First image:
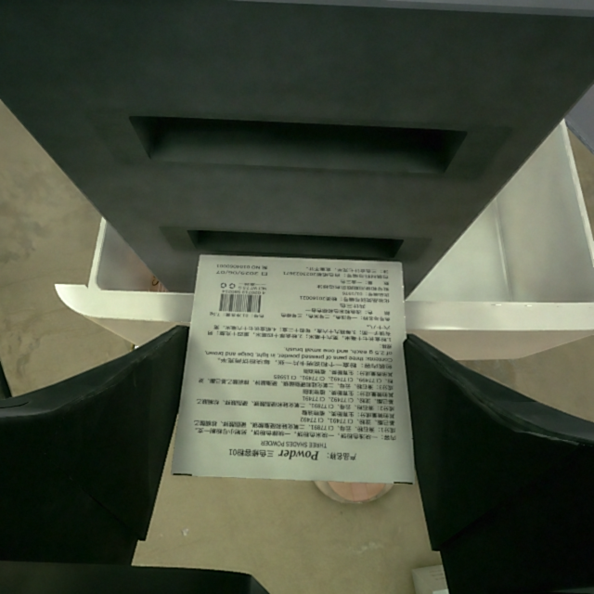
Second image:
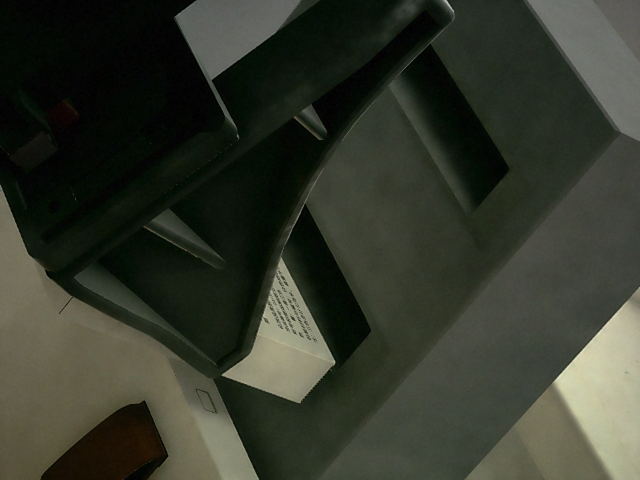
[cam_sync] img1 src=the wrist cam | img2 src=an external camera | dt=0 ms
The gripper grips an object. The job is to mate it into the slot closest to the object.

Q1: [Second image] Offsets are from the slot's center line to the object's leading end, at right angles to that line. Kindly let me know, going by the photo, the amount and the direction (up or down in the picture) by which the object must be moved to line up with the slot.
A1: Up, 10.5 mm

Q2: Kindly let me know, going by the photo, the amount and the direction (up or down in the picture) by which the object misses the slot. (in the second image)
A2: Down, 10.5 mm

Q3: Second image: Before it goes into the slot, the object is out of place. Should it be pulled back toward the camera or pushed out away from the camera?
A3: Pulled back

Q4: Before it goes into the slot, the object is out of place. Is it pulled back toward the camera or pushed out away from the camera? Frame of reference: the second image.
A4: Pushed out

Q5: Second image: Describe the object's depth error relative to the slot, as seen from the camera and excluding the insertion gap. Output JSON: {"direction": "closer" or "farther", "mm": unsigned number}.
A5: {"direction": "farther", "mm": 3.2}
